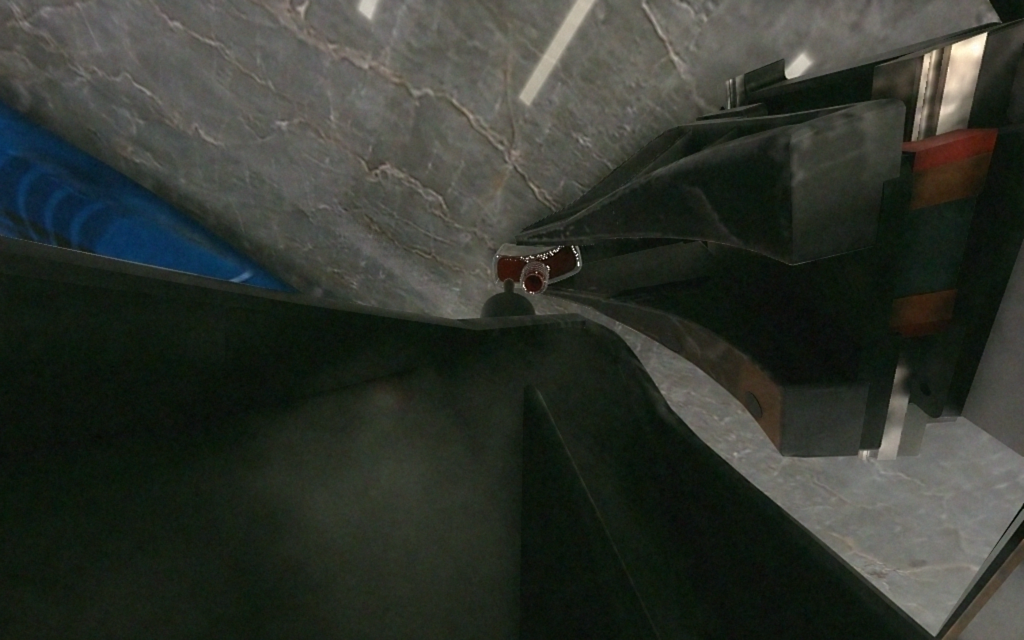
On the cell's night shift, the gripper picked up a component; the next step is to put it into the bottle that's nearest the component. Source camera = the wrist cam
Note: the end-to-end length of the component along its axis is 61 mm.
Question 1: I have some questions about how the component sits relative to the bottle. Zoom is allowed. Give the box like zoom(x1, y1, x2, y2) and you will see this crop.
zoom(440, 200, 590, 350)
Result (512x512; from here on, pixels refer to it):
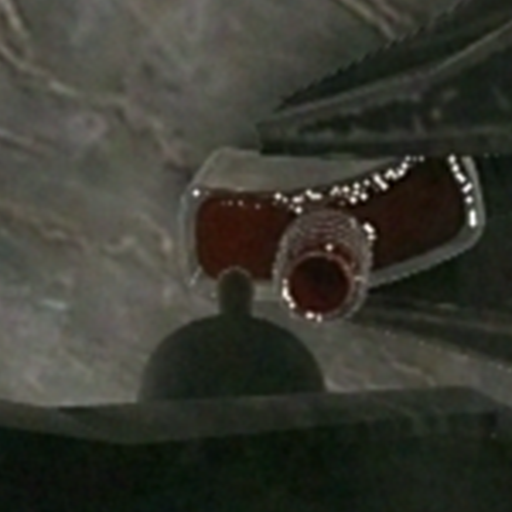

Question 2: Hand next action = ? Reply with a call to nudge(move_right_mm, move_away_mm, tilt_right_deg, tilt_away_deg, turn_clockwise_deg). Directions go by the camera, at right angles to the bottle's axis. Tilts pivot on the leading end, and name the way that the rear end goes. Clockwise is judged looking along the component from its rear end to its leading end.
nudge(8.9, 7.4, -7, 1, 0)

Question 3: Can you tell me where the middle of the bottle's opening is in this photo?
x=318, y=285

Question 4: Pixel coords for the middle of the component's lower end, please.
x=235, y=283

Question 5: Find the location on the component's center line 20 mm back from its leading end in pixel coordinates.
x=231, y=373

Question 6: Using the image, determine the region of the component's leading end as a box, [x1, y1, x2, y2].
[215, 264, 254, 301]

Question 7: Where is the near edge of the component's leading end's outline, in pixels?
x=239, y=265

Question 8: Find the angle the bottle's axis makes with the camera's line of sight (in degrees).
22°

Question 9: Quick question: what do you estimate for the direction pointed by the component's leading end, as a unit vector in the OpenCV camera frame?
[0.01, -0.48, 0.88]

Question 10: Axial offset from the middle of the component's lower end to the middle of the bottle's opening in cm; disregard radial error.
2.34 cm

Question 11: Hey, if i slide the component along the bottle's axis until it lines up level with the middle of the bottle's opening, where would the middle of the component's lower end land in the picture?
x=262, y=210

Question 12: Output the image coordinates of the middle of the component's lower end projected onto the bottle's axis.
x=302, y=369
